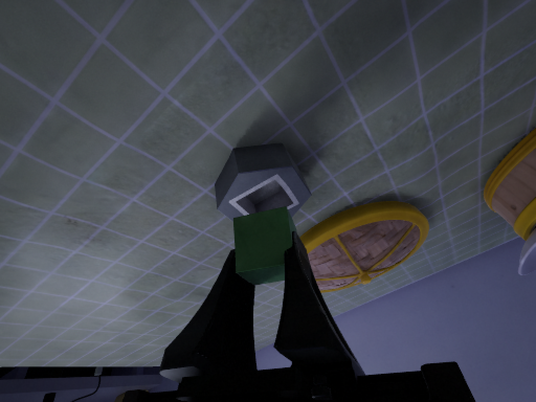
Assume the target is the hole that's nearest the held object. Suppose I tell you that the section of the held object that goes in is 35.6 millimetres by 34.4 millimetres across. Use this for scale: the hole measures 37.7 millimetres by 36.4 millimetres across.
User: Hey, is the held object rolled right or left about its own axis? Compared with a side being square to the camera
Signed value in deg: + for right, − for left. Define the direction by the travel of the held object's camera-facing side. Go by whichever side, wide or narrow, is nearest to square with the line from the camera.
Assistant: -14.0

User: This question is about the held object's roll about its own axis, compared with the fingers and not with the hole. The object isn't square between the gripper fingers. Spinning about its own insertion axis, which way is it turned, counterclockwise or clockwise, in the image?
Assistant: clockwise

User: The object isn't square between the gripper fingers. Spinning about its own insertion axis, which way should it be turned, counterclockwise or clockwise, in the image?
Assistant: counterclockwise

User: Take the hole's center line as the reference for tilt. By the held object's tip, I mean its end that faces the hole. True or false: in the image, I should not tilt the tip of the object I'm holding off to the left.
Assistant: False

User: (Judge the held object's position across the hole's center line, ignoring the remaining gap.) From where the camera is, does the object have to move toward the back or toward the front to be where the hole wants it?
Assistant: back

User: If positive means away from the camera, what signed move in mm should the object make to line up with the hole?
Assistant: +20.2 mm

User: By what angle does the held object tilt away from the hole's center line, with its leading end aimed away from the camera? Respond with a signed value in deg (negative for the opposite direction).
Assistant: -9.1

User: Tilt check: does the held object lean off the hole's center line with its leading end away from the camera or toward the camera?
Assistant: toward

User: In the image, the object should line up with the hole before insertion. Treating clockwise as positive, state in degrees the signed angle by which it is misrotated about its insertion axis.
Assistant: +11.3°

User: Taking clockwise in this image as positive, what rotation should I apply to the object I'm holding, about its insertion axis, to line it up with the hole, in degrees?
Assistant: -11.3°
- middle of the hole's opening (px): (266, 202)
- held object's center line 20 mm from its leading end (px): (269, 250)
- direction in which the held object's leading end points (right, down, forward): [-0.09, -0.84, 0.54]
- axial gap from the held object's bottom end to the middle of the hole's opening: 35.8 mm
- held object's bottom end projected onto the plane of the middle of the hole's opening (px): (257, 187)
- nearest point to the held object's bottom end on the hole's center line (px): (276, 237)
